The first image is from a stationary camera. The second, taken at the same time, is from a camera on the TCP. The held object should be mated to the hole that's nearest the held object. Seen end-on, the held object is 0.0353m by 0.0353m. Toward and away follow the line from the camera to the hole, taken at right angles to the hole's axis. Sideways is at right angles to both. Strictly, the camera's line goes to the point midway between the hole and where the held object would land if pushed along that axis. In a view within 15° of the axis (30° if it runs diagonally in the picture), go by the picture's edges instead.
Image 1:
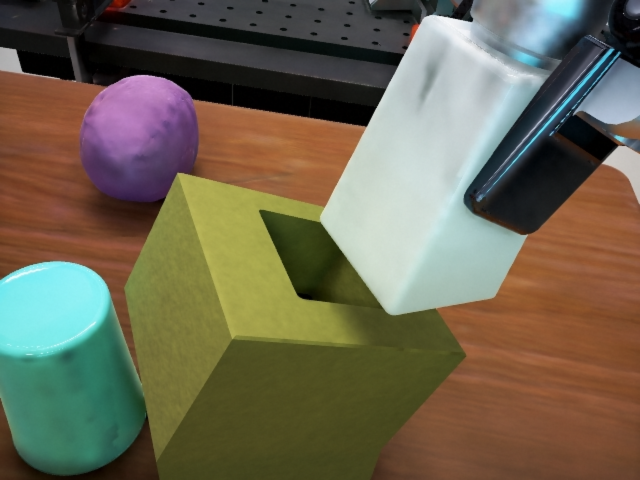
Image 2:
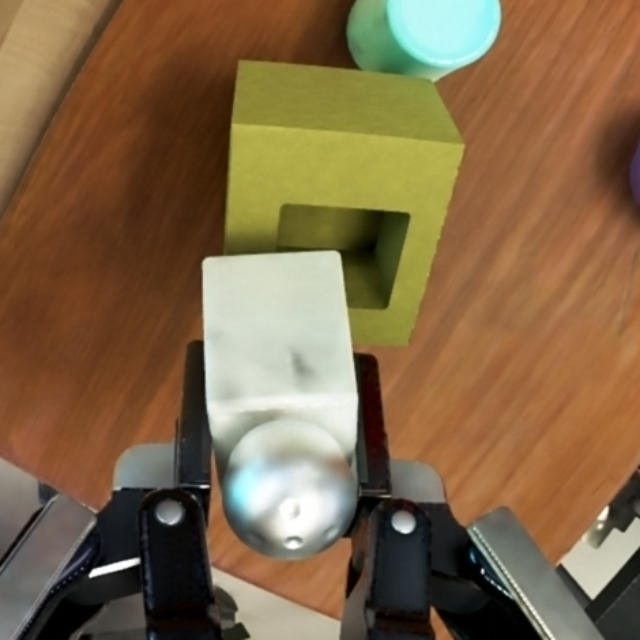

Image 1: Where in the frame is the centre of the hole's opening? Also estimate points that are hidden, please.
(330, 259)

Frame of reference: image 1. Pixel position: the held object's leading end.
(405, 259)

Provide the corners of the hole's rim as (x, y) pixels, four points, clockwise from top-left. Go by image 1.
(257, 208), (354, 229), (404, 311), (298, 298)

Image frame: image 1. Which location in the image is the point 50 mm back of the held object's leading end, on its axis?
(499, 80)

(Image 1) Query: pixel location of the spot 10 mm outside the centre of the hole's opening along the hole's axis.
(347, 233)

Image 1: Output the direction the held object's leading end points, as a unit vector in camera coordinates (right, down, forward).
[-0.31, 0.76, 0.56]

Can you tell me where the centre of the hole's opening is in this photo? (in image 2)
(337, 260)

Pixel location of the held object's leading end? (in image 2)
(274, 311)

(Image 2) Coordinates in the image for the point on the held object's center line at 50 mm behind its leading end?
(283, 435)

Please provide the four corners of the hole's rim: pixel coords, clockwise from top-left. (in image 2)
(280, 202), (411, 212), (387, 310), (269, 304)

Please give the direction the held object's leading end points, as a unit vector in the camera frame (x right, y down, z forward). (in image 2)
[-0.12, -0.52, 0.85]

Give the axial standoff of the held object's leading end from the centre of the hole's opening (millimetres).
17.8 mm

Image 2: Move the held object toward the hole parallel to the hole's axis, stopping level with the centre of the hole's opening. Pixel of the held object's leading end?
(273, 269)

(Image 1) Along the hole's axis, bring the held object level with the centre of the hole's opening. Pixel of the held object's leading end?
(369, 307)

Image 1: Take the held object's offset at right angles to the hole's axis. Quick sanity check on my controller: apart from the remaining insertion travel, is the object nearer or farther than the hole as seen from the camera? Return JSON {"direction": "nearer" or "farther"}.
{"direction": "nearer"}

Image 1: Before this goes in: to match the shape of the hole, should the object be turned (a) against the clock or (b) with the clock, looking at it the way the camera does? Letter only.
b

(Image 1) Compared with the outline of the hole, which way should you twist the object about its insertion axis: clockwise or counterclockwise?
Twist it clockwise.

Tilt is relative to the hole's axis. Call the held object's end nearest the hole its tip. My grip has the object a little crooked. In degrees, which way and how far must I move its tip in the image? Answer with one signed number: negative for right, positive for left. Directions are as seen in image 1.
8.1°

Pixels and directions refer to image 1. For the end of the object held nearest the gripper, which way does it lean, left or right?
left

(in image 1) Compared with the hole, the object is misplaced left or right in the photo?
Right

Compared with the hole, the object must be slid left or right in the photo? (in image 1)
Left

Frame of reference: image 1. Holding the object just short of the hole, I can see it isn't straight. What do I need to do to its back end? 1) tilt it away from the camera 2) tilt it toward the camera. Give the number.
1

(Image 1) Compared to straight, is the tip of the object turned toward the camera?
No

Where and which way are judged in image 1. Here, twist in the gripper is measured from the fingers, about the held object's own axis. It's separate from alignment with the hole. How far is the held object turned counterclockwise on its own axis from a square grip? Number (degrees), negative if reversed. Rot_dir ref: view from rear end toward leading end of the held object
8.7
